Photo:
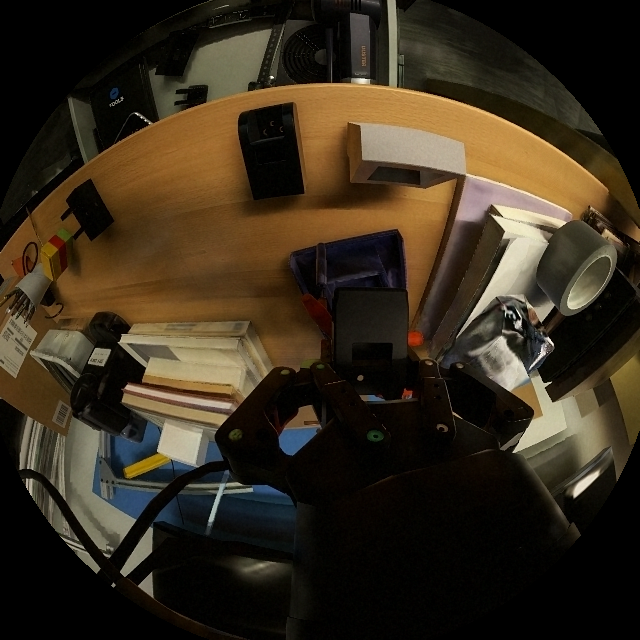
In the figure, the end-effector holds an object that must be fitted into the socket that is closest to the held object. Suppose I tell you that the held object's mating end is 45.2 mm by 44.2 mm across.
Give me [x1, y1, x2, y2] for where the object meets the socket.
[200, 100, 590, 490]
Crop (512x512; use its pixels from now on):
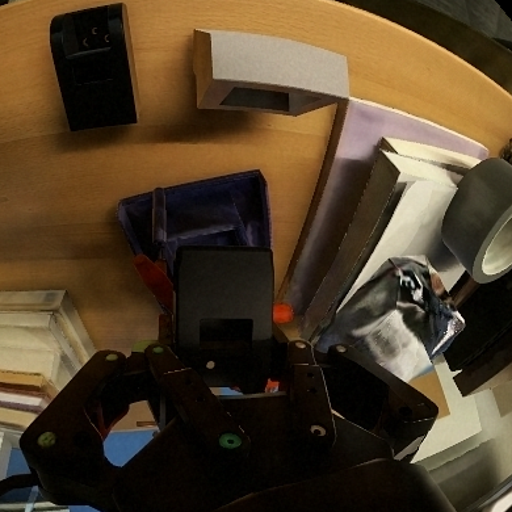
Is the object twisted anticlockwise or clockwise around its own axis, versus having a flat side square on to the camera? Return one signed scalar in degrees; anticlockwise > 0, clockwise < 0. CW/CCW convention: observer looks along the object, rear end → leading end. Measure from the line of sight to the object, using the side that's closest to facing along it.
-10
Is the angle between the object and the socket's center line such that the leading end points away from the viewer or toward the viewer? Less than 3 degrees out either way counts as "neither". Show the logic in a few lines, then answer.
If it were straight, the object would be seen about 104° from end-on
It's seen about 85° from end-on
Its rear end leans 104 - 85 = 19° toward the viewer, so its leading end points away from the viewer
So: Away
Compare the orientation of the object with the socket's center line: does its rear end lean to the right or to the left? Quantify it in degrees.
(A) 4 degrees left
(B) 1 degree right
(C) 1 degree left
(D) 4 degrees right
D
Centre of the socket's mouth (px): [266, 100]
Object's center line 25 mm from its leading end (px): [218, 298]
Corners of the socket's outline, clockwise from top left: [234, 86], [322, 98], [289, 111], [218, 105]
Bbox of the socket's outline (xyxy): [218, 86, 322, 111]
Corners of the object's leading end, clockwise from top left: [177, 244], [273, 246], [247, 252], [174, 251]
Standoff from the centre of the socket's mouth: 81.9 mm
